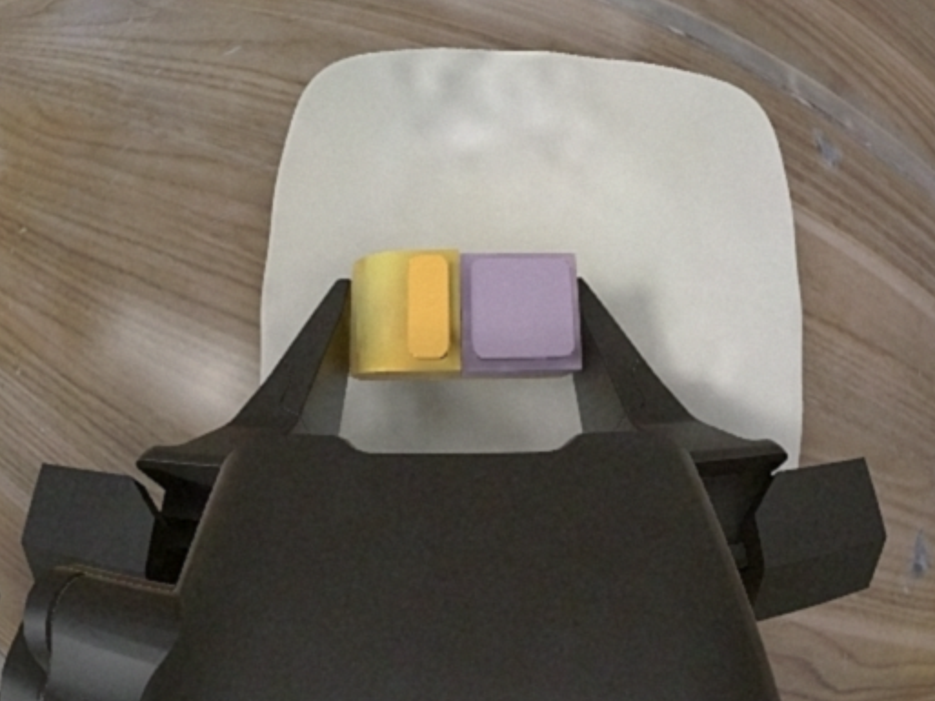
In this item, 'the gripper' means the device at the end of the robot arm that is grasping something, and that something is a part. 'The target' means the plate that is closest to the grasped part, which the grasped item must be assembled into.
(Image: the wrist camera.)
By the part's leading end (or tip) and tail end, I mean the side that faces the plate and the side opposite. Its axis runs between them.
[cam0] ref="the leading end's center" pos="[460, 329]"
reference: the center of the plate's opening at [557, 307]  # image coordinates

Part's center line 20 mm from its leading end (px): [460, 317]
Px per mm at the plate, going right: 2.8
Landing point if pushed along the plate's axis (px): [459, 333]

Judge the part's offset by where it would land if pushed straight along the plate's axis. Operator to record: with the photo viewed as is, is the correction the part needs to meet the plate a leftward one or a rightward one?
Rightward

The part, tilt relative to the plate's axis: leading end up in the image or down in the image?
Down

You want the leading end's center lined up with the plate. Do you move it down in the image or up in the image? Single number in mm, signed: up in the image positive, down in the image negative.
9.3
